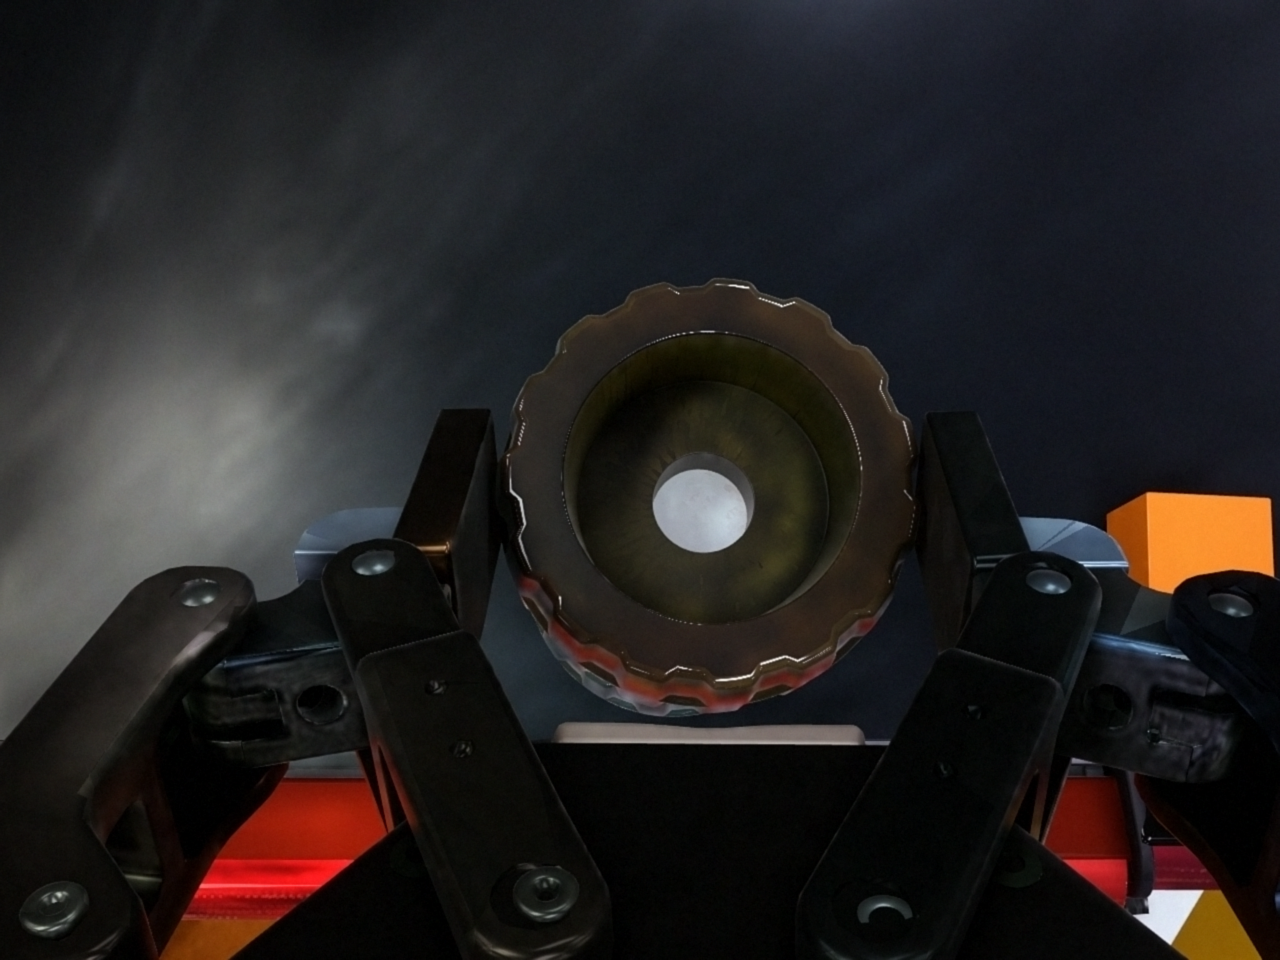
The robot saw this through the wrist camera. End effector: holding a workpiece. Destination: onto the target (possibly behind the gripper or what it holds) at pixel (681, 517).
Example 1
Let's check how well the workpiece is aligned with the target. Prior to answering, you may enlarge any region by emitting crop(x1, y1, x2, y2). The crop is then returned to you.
crop(370, 250, 1030, 910)
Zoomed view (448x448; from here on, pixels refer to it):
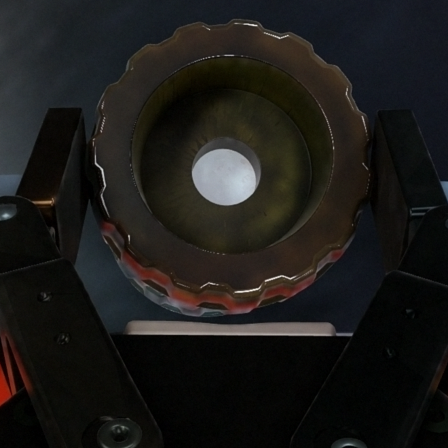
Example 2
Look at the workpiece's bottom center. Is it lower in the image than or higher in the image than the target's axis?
Lower
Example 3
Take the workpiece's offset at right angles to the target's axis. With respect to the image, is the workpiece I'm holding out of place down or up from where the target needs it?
down
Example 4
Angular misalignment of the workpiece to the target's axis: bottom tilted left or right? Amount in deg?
0°
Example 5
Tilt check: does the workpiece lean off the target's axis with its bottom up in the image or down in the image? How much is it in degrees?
Down, 2°
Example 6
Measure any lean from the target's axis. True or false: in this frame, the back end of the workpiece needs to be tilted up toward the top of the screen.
False
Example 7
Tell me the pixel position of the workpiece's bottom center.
[223, 181]
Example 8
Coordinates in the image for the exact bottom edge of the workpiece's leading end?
[224, 314]
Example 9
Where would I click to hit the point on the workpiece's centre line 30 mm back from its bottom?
[231, 154]
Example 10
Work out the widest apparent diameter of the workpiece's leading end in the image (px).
262 px
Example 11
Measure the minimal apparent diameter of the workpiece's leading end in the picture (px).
256 px
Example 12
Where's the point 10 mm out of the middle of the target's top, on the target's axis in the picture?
[213, 174]
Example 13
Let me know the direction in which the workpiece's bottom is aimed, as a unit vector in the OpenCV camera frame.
[-0.01, 0.21, 0.98]
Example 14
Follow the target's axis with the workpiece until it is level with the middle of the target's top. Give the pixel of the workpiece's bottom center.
[221, 185]
